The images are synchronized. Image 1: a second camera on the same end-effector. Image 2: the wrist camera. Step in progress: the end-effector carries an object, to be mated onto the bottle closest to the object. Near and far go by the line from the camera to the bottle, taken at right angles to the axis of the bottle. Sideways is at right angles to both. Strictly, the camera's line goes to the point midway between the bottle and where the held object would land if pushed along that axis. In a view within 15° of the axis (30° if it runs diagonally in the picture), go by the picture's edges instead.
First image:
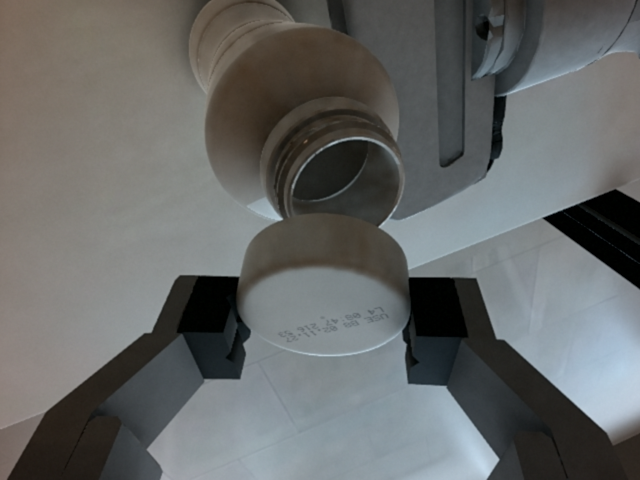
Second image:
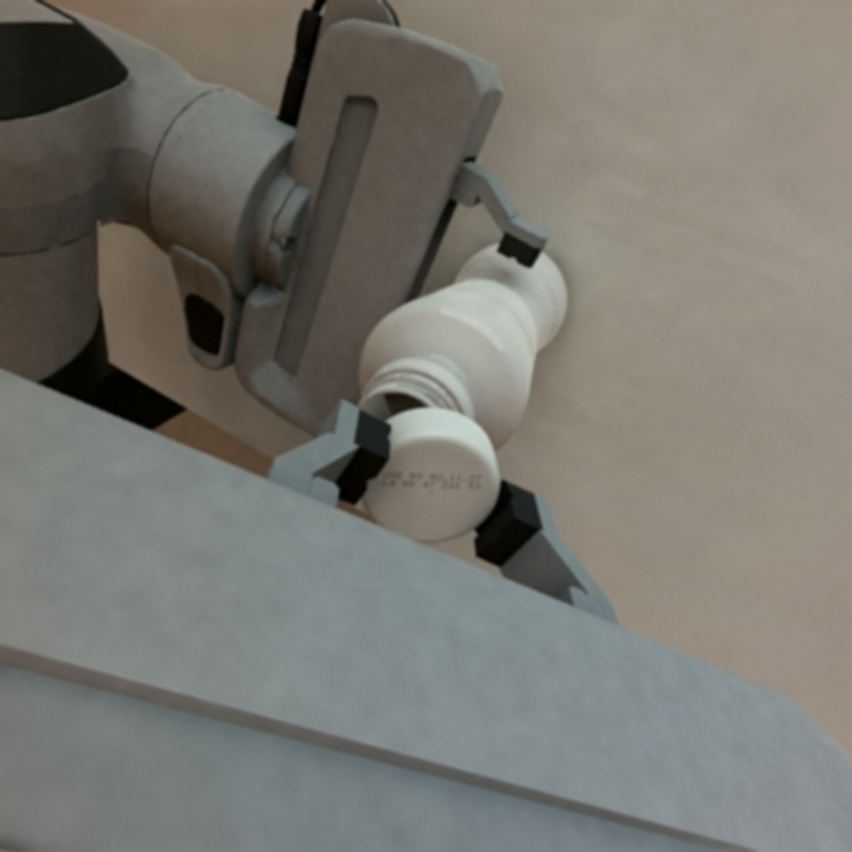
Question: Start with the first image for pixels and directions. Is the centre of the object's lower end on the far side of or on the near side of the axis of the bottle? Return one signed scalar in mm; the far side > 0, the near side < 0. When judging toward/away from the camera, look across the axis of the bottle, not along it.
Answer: 4.1
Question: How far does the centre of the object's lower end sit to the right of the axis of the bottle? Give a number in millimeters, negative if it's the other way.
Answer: -14.6
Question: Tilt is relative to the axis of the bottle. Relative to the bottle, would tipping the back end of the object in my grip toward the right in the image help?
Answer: Yes
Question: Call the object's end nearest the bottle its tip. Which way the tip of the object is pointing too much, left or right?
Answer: It points too much to the right.
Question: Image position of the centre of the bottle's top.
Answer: (348, 194)
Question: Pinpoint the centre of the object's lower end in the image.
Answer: (325, 270)
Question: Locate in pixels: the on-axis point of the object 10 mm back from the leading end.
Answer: (323, 306)
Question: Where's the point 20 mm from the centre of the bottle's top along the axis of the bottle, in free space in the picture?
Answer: (379, 237)
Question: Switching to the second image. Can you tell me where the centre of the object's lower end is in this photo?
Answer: (427, 465)
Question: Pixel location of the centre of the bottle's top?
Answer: (400, 435)
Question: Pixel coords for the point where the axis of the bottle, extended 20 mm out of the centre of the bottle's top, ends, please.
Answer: (374, 466)
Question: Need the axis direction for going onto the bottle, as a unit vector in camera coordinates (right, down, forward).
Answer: [0.33, -0.44, 0.83]
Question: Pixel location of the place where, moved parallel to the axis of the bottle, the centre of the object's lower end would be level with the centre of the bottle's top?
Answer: (444, 439)
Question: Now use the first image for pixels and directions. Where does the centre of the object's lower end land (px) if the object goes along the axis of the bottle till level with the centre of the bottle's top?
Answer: (307, 233)
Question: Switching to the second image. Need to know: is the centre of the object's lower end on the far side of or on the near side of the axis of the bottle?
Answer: near side
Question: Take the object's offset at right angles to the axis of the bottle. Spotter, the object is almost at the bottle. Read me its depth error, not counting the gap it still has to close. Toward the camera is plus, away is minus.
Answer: +9.0 mm
